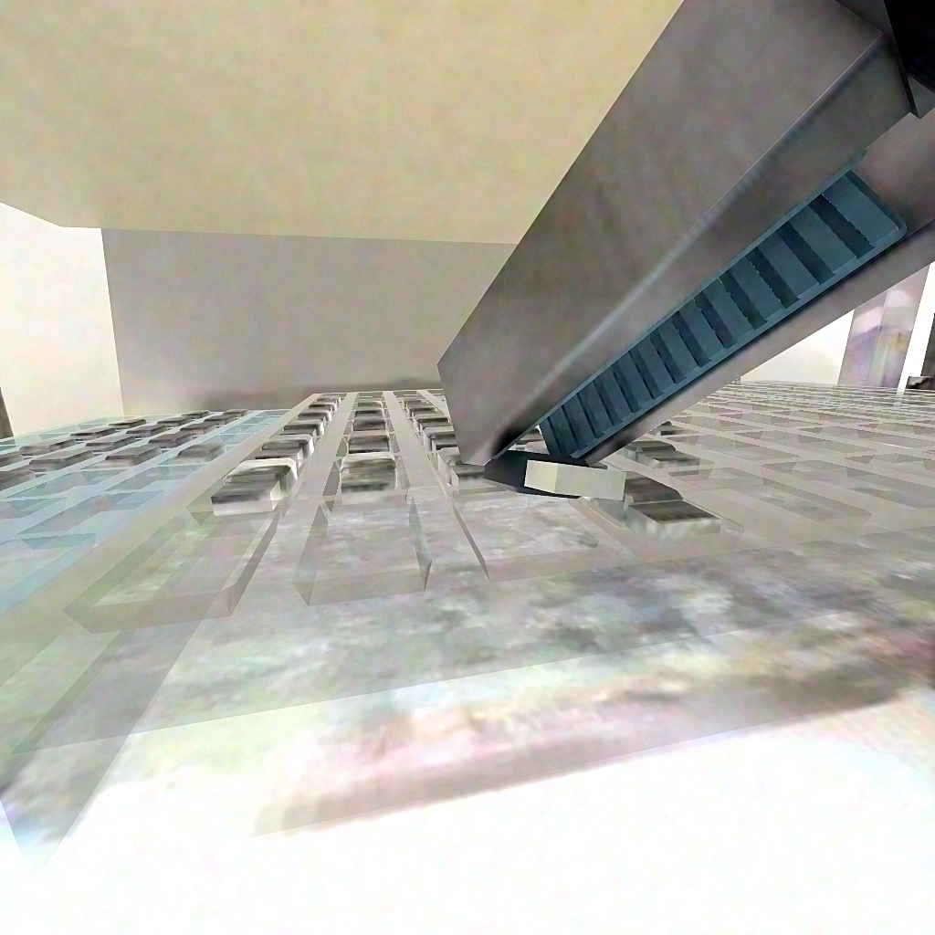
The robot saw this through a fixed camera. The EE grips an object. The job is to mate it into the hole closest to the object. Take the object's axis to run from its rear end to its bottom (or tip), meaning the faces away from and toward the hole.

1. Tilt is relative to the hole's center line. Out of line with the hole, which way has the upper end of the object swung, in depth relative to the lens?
Away from the lens
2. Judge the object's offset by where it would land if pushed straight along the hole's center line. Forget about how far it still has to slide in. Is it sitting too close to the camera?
Yes
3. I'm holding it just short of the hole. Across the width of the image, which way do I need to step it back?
To the left.
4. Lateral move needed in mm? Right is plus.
-5.5 mm
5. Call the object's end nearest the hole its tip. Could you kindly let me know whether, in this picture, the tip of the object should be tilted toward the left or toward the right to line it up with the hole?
The tip should be tilted toward the right.
